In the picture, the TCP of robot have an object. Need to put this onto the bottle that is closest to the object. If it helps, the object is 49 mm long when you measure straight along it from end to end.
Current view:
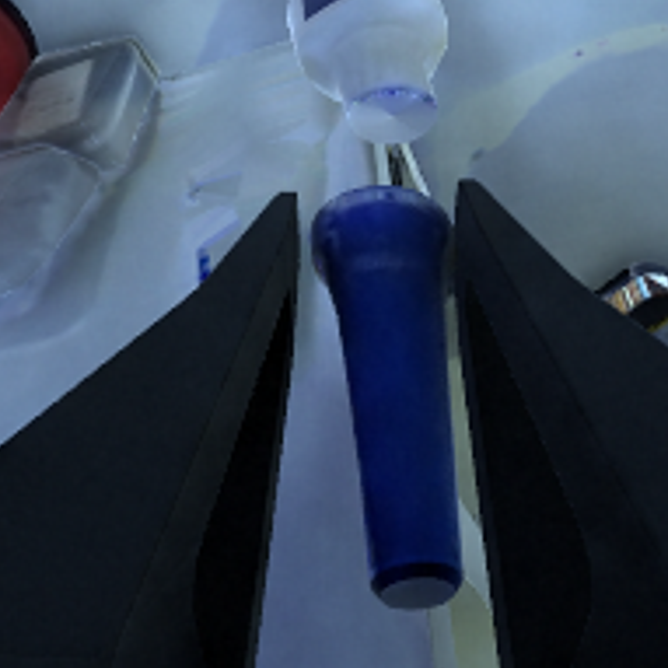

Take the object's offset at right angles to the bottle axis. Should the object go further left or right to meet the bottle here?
right
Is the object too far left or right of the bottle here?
left
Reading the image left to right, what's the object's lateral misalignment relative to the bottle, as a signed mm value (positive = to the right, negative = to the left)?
-4.7 mm
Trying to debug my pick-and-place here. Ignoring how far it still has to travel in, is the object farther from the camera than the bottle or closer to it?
Closer
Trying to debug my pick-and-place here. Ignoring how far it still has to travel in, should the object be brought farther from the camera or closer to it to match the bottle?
Farther
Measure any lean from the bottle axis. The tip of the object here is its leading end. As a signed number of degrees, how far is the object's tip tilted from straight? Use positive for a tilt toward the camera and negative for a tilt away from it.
-5.8°
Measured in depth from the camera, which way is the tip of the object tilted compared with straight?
Away from the camera
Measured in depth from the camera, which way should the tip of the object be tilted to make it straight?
Toward the camera
